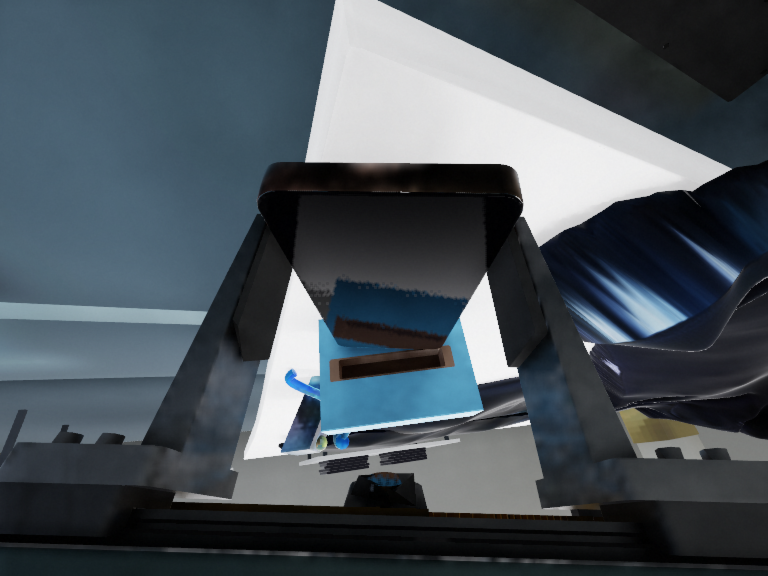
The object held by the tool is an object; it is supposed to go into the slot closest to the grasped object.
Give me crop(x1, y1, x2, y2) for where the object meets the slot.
crop(240, 30, 630, 420)
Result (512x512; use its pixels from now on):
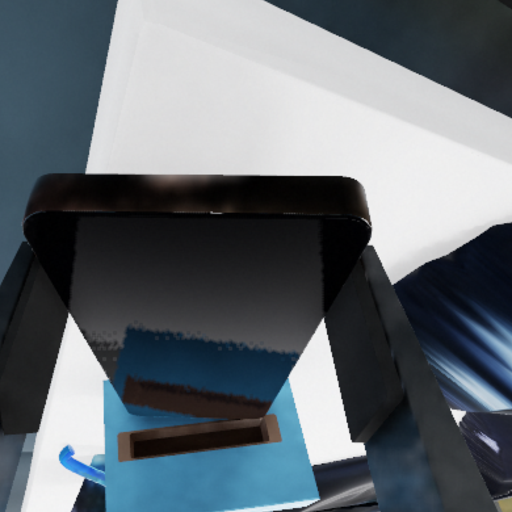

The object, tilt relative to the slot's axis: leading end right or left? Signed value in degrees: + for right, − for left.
0

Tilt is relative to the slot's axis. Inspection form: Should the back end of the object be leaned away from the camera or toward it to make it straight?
The back end should be leaned 4° away from the camera.

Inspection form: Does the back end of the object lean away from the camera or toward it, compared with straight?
The back end leans 4° toward the camera.

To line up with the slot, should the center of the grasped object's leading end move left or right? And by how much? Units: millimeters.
2 mm right

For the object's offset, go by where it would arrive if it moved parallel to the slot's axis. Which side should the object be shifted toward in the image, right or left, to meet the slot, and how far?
Right, 2 mm

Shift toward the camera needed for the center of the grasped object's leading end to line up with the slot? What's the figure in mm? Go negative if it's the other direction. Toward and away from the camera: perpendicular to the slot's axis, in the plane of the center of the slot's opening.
15

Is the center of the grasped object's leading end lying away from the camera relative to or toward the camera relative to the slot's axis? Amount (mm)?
15 mm away

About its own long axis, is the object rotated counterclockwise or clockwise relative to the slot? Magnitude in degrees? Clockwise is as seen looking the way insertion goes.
9 deg clockwise
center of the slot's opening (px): (199,437)
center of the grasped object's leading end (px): (196,407)
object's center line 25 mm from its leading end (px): (196,394)
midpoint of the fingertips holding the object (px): (195,279)
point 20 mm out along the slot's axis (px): (199,426)
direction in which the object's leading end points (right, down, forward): [0.02, 0.42, 0.91]

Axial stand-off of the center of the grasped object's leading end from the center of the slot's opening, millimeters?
Hard to tell from this far: probably 0 to 10 mm. A closer look would settle it.
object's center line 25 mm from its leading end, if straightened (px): (196,390)
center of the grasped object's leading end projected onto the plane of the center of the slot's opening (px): (196,410)
